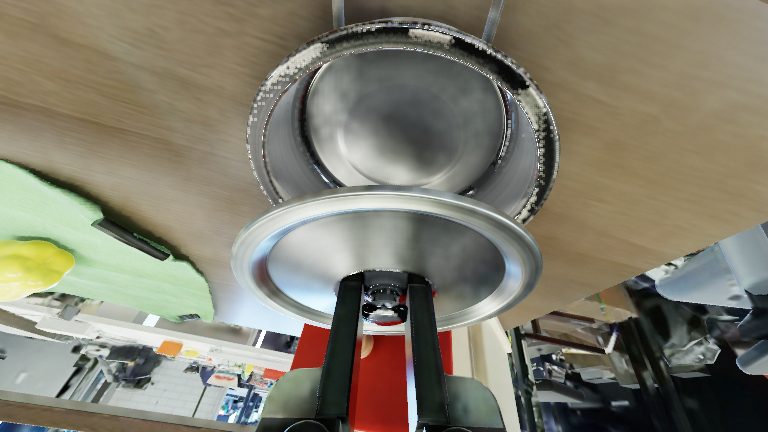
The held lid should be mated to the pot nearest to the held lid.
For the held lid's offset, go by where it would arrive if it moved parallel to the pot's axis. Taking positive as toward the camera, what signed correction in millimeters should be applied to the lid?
+21.3 mm
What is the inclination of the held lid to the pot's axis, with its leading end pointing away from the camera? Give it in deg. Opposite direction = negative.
1
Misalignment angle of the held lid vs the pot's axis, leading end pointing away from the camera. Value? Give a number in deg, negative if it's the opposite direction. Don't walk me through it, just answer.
1
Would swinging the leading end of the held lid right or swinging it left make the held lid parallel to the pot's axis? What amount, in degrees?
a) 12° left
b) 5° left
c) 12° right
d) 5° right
d
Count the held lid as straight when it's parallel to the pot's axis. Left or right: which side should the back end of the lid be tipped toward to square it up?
Left
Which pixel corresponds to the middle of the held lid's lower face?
(385, 282)
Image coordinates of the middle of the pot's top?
(394, 194)
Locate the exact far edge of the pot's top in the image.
(385, 264)
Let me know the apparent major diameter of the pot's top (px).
317 px
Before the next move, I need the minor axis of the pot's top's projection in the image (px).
242 px
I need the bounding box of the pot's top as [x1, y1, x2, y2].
[245, 20, 562, 265]
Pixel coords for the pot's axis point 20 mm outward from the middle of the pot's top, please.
(387, 242)
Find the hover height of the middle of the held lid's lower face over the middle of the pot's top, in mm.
23.2 mm
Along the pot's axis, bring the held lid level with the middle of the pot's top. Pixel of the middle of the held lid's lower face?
(391, 230)
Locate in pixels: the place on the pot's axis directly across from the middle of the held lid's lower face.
(386, 251)
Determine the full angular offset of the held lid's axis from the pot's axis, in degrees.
5°
